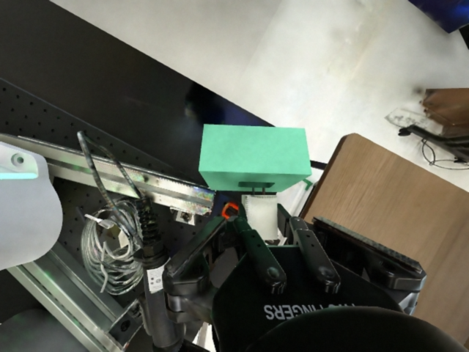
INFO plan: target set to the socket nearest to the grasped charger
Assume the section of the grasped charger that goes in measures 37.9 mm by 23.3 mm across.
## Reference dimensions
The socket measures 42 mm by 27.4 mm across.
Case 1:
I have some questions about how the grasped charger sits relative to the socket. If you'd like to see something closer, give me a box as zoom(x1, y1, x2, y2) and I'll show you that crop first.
zoom(220, 170, 320, 270)
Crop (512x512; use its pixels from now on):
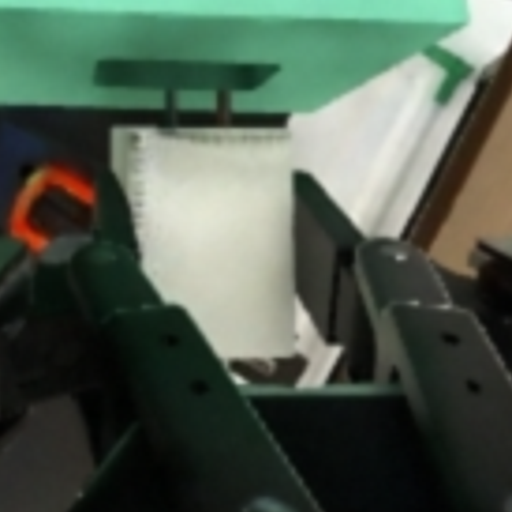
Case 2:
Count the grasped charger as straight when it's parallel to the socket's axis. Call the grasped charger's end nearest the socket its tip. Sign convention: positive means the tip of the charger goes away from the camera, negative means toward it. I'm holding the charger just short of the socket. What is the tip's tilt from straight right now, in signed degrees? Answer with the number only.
-11
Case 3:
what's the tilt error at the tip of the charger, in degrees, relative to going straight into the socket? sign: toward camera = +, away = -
+11°
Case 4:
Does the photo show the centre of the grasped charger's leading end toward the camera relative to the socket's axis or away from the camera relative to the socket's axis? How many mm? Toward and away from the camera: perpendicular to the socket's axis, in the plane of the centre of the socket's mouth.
Can't tell exactly from this view: probably between 8.0 mm toward and 8.0 mm away. A closer look or another angle would help.
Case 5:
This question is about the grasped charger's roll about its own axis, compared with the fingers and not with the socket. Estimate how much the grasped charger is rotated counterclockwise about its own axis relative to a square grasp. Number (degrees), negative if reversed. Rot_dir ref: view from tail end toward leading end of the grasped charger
-6
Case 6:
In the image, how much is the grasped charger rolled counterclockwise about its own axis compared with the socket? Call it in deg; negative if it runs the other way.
-7
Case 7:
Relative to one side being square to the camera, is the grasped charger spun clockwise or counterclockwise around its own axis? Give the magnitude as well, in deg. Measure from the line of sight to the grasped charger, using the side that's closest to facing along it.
Clockwise, 18°
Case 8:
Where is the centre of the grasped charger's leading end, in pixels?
[197, 89]
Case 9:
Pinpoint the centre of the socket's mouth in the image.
[181, 76]
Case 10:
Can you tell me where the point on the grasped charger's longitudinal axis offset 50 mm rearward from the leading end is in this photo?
[200, 314]
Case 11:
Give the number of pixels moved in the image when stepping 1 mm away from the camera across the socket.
1.0
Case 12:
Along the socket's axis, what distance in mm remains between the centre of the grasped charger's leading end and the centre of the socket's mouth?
3.6 mm
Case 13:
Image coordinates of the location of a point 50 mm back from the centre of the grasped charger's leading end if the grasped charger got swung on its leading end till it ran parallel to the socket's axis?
[203, 321]
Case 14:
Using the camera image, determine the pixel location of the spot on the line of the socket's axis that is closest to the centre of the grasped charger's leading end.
[181, 91]
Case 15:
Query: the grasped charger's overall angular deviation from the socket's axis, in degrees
11°
